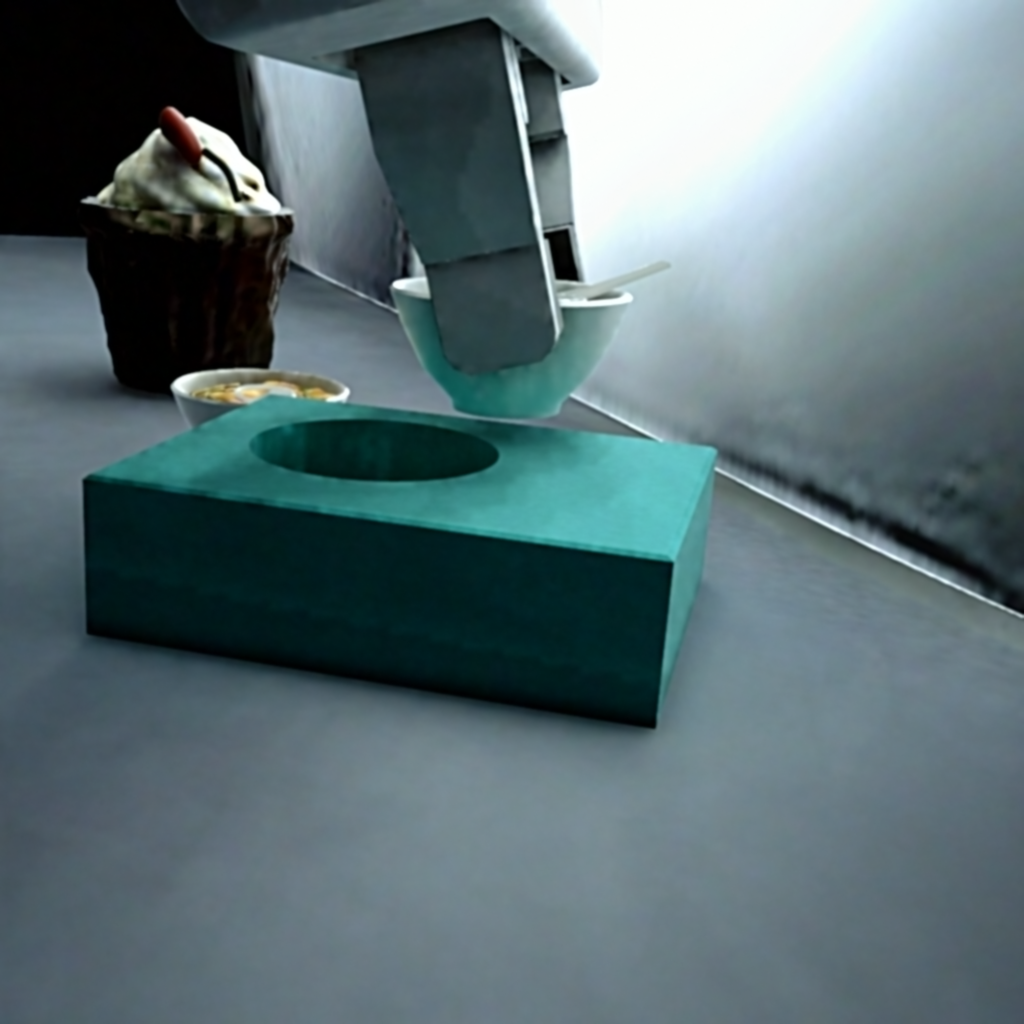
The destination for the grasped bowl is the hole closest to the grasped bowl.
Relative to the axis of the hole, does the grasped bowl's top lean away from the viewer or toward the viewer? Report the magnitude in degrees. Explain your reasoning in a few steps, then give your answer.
Leading end at x=506, y=408
10 mm back along its center line: x=508, y=354
If it were straight, that would be at x=509, y=354
The difference has a component of 0.2 px away from the viewer
At about 0.99 px/mm, that's 0.2 / 0.99 = 0.2 mm
Its top leans asin(0.2 / 10) = 1° that way, so its leading end points toward the viewer
Final answer: away, 1°

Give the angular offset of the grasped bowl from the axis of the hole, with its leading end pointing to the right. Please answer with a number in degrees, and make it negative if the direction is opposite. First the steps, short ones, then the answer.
Leading end at x=506, y=408
10 mm back along its center line: x=508, y=354
If it were straight, that would be at x=509, y=354
The difference has a component of 1.4 px to the left
At about 5.54 px/mm, that's 1.4 / 5.54 = 0.3 mm
Its top leans asin(0.3 / 10) = 2° that way, so its leading end points to the right
Final answer: 2

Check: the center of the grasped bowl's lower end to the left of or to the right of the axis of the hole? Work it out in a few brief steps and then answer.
Leading end at x=506, y=408, hole at x=375, y=447
Gap along the axis ≈ 4.5 mm
Pushed straight in, it lands at x=504, y=432
Its miss has a component of 127.6 px to the right
Scale that way ≈ 5.66 px/mm
Offset = 127.6 / 5.66 = 22.5 mm
Final answer: right

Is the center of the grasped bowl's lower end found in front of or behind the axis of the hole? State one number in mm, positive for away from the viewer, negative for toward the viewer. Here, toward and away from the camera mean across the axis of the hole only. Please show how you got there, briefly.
Leading end at x=506, y=408, hole at x=375, y=447
Gap along the axis ≈ 4.5 mm
Pushed straight in, it lands at x=504, y=432
Its miss has a component of 22.5 px away from the viewer
Scale that way ≈ 1.35 px/mm
Offset = 22.5 / 1.35 = 16.7 mm
Final answer: 16.7

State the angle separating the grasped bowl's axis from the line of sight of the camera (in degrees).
79°

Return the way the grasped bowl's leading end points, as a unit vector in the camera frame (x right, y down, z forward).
[-0.04, 0.96, 0.27]

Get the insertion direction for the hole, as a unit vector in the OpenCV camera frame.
[-0.07, 0.96, 0.29]

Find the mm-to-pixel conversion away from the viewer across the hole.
1.5

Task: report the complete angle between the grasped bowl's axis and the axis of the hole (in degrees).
2°
